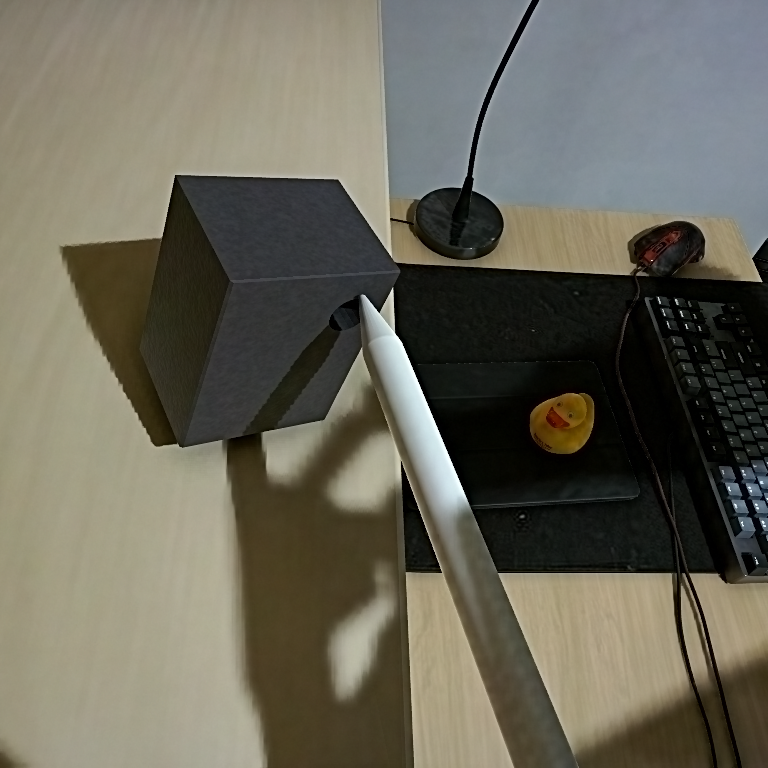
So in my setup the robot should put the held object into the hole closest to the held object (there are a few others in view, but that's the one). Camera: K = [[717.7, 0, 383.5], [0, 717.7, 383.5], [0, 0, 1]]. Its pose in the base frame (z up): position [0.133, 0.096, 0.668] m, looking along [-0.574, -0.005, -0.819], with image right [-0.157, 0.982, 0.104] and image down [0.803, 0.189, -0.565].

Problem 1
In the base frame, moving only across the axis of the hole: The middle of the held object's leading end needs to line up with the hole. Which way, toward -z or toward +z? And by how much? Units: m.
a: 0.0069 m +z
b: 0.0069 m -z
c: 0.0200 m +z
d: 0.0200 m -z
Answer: b

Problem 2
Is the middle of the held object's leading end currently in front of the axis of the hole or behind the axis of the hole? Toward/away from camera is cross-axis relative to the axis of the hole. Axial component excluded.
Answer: in front

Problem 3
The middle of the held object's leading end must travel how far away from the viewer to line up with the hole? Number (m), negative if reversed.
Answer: 0.0055

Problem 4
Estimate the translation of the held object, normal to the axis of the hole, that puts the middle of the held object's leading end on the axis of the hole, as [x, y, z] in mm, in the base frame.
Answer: [1.2, -1.7, -6.9]

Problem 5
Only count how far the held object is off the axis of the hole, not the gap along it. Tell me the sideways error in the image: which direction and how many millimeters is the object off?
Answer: Right, 4.7 mm

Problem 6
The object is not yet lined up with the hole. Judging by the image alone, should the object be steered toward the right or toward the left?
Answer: Toward the left

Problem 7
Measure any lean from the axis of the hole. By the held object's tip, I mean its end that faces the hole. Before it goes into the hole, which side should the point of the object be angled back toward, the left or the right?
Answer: It should be angled back toward the left.

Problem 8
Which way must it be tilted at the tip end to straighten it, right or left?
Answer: left

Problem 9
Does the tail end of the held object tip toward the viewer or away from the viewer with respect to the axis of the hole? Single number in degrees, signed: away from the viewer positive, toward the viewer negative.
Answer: -9

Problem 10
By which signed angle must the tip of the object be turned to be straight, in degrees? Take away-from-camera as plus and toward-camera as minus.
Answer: -9°

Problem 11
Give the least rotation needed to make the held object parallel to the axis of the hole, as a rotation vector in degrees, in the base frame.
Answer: [-3, 4, 11]

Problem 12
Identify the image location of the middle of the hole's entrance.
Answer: [349, 315]

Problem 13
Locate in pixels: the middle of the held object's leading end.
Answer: [361, 296]

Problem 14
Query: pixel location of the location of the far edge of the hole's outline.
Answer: [356, 325]

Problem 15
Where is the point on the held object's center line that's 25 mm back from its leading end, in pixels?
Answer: [393, 378]

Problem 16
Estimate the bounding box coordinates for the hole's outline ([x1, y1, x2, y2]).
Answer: [329, 298, 369, 330]

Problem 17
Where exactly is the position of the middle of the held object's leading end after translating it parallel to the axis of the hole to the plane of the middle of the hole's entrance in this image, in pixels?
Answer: [359, 293]

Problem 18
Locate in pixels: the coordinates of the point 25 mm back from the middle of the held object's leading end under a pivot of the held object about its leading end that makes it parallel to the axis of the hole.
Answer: [413, 378]

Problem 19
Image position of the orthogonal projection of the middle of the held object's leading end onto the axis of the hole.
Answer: [351, 318]
